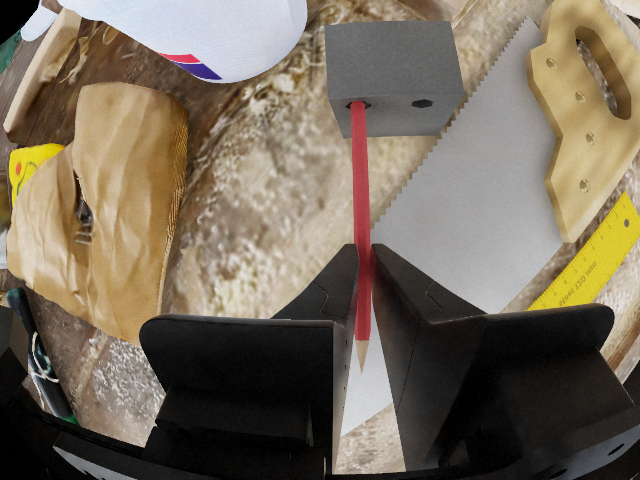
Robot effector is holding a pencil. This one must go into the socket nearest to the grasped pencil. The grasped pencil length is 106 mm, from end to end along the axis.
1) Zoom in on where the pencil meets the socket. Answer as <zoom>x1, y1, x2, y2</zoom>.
<zoom>310, 60, 410, 160</zoom>
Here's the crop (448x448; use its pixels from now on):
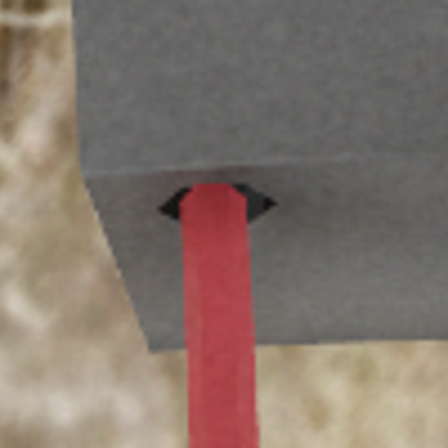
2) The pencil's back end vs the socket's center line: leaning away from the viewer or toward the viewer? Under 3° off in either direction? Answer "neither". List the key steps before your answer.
If it were straight, the pencil would be seen about 68° from end-on
It's seen about 58° from end-on
Its back end leans 68 - 58 = 10° toward the viewer, so its leading end points away from the viewer
=> toward
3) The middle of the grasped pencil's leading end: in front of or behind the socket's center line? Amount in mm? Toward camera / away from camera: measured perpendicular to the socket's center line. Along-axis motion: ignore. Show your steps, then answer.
Leading end at (213, 199), socket at (217, 206)
Gap along the axis ≈ 0.6 mm
Pushed straight in, it lands at (212, 193)
Its miss has a component of 12.7 px toward the viewer
Scale that way ≈ 3.87 px/mm
Offset = 12.7 / 3.87 = 3.3 mm
=> in front, 3.3 mm
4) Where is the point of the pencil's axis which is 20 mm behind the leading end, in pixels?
(222, 392)
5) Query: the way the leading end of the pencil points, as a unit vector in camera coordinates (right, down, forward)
[0.00, -0.99, 0.15]
